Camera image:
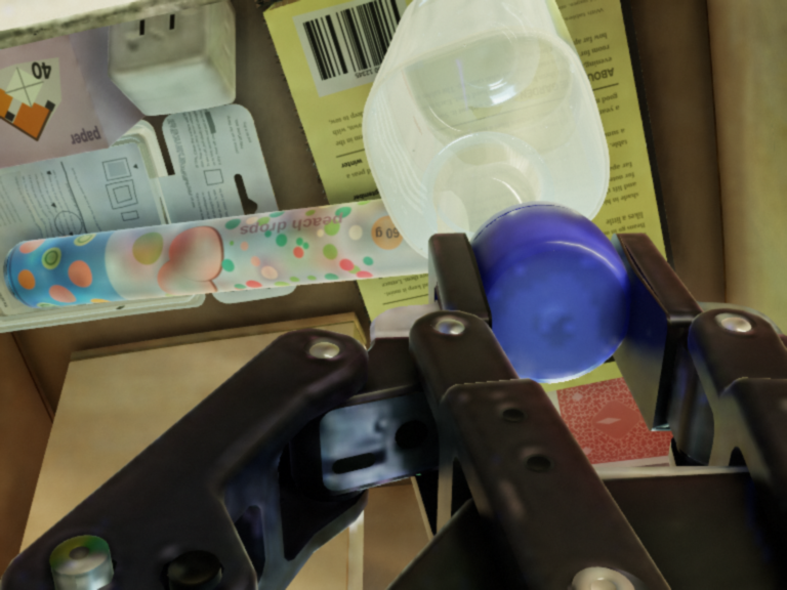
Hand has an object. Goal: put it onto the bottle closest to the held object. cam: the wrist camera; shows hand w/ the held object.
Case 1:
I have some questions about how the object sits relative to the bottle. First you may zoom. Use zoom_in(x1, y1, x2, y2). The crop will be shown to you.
zoom_in(360, 90, 680, 410)
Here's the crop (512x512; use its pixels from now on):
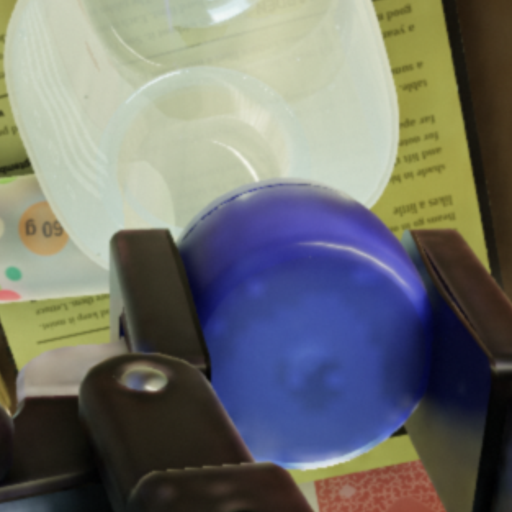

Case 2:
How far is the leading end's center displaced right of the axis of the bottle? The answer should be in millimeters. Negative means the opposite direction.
9

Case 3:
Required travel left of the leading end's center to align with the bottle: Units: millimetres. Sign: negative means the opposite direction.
9
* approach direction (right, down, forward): [0.09, -0.47, 0.88]
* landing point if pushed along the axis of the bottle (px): [266, 195]
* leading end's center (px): [276, 283]
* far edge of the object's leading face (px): [280, 385]
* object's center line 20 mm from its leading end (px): [307, 356]
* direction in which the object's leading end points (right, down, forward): [-0.03, -0.43, 0.90]

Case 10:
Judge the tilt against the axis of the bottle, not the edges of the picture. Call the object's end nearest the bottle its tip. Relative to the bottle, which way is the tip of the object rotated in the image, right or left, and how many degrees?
Left, 7 degrees

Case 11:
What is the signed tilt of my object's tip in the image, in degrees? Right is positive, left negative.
-7°

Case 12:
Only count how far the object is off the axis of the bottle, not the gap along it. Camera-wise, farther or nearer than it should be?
Nearer

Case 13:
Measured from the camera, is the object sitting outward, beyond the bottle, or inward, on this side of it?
Inward
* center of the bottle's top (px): [202, 219]

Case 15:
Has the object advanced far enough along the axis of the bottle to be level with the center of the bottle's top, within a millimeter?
no
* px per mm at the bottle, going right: 7.0
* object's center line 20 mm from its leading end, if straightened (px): [284, 363]
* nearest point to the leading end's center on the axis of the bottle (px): [203, 310]
